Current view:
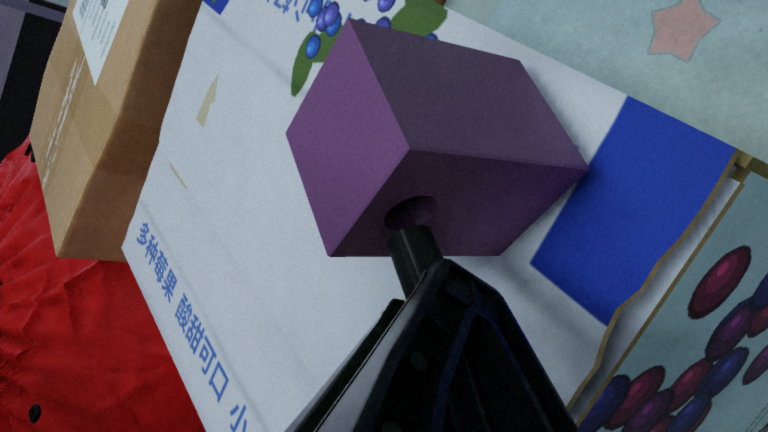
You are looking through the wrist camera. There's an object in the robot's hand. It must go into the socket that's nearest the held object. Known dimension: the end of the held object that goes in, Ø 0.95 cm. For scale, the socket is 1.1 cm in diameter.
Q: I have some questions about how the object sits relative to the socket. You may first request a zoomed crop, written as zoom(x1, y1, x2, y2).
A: zoom(330, 160, 480, 310)
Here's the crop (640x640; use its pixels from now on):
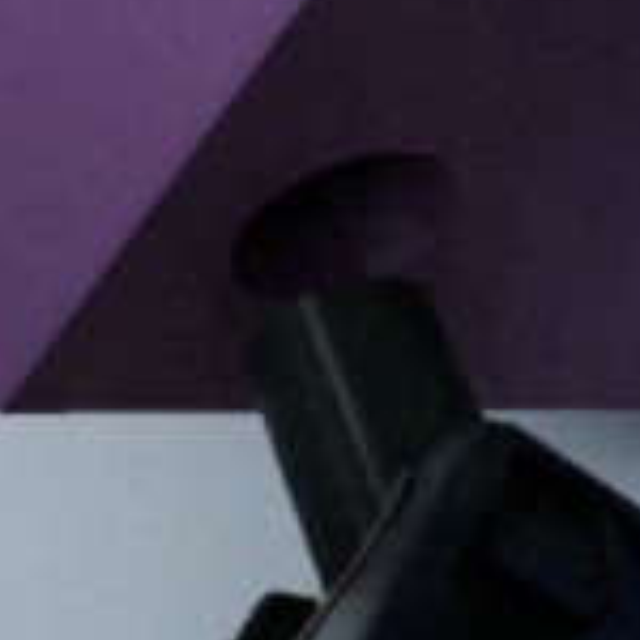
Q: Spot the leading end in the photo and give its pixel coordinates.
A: (337, 334)
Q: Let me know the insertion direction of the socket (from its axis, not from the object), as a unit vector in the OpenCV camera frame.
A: [-0.33, -0.79, 0.51]
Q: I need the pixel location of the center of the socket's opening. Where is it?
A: (345, 228)
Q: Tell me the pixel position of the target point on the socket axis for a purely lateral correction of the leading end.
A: (376, 299)
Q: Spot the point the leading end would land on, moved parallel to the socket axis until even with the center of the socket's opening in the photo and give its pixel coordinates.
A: (307, 263)
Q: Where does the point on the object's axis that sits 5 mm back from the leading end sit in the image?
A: (375, 427)
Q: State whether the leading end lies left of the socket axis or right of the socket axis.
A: Left
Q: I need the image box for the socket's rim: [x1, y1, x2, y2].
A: [230, 151, 458, 301]
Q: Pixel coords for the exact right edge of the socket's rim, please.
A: (458, 179)
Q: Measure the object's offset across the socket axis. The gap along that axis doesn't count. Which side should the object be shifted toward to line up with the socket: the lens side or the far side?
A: the lens side
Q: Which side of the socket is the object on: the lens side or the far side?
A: the far side
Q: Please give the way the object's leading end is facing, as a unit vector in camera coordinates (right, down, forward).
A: [-0.31, -0.80, 0.51]
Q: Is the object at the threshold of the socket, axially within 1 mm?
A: No
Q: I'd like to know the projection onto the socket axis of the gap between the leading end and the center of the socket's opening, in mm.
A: 4.0
